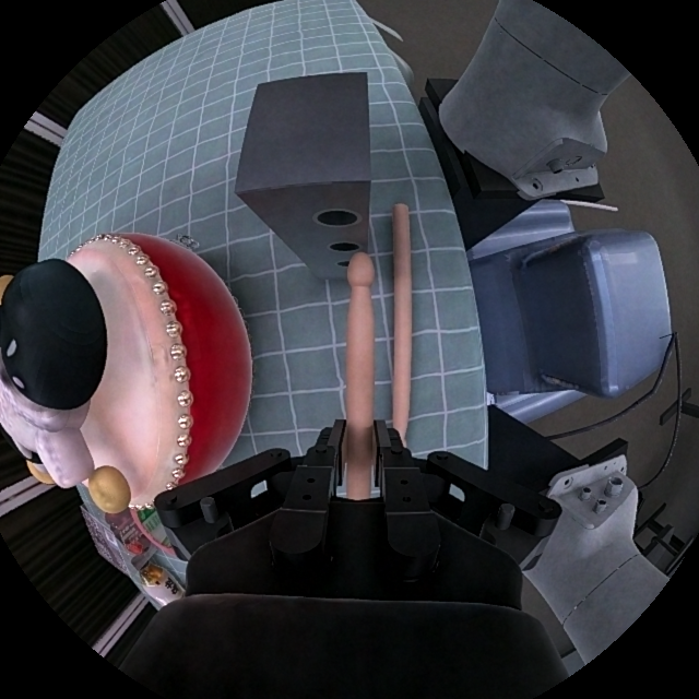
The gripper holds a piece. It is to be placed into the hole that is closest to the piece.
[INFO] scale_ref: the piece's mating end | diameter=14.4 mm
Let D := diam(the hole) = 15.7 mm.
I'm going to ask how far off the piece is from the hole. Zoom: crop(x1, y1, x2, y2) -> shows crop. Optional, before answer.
crop(280, 200, 440, 360)
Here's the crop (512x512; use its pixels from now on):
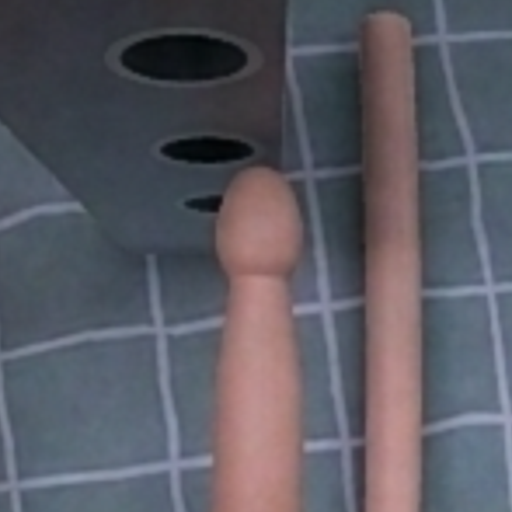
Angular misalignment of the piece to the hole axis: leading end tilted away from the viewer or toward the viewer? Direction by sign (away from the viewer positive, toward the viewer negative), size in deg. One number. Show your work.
If it were straight, the piece would be seen about 74° from end-on
It's seen about 77° from end-on
Its back end leans 77 - 74 = 3° away from the viewer, so its leading end points toward the viewer
=> -3
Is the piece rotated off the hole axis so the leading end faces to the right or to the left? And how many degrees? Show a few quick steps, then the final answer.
Leading end at [259, 168]
30 mm back along its center line: [259, 348]
If it were straight, that would be at [258, 348]
The difference has a component of 0.7 px to the right
At about 6.18 px/mm, that's 0.7 / 6.18 = 0.1 mm
Its back end leans asin(0.1 / 30) = 0° that way
=> 0°
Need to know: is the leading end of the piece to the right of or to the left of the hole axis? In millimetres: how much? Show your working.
Leading end at [259, 168], hole at [207, 150]
Gap along the axis ≈ 3.6 mm
Pushed straight in, it lands at [259, 147]
Its miss has a component of 52.1 px to the right
Scale that way ≈ 6.03 px/mm
Offset = 52.1 / 6.03 = 8.6 mm
=> right, 8.6 mm
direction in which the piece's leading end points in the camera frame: [0.00, -0.99, -0.12]
